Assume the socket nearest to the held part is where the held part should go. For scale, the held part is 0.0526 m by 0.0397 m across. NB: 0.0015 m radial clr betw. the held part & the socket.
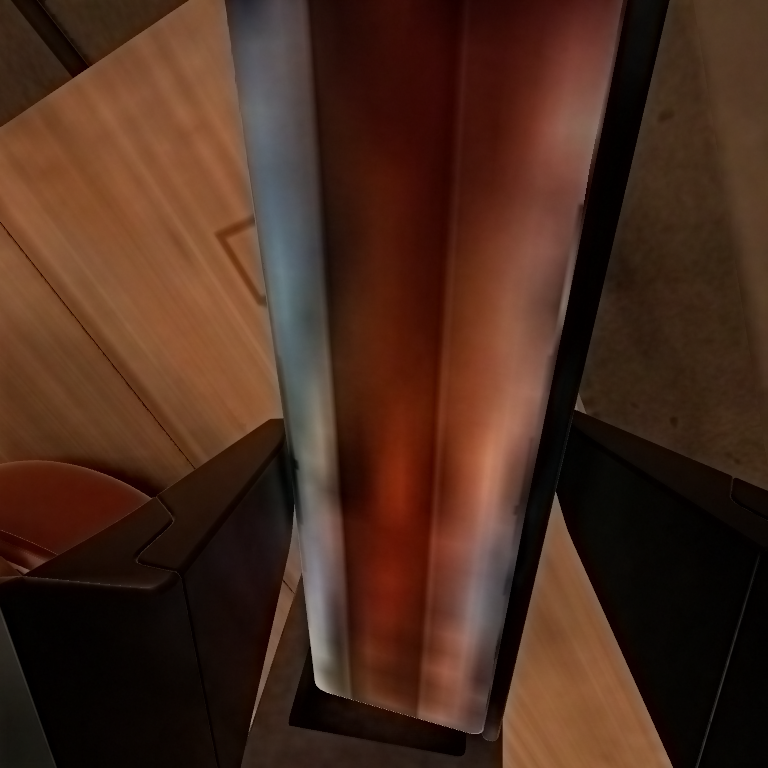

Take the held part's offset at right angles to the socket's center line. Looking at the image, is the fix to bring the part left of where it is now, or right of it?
The fix is to bring it left.
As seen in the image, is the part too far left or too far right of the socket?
Too far right
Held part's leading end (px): (430, 611)
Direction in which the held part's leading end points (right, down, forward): [0.00, 0.81, 0.59]
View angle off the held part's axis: 34°
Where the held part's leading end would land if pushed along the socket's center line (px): (424, 660)
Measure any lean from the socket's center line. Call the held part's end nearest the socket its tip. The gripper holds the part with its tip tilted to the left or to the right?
The tip is tilted to the right.
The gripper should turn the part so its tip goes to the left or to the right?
So the tip goes to the left.
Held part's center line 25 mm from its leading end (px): (435, 545)
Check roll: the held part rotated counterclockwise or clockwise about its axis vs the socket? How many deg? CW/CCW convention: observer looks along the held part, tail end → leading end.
7° clockwise
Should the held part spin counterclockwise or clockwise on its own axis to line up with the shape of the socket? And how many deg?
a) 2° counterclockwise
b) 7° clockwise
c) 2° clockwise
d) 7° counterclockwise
d
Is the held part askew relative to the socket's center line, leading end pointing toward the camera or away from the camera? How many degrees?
1° away
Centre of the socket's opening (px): (392, 635)
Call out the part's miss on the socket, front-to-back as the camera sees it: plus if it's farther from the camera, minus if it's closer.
-6.0 mm
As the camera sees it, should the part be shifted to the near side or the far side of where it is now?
the far side
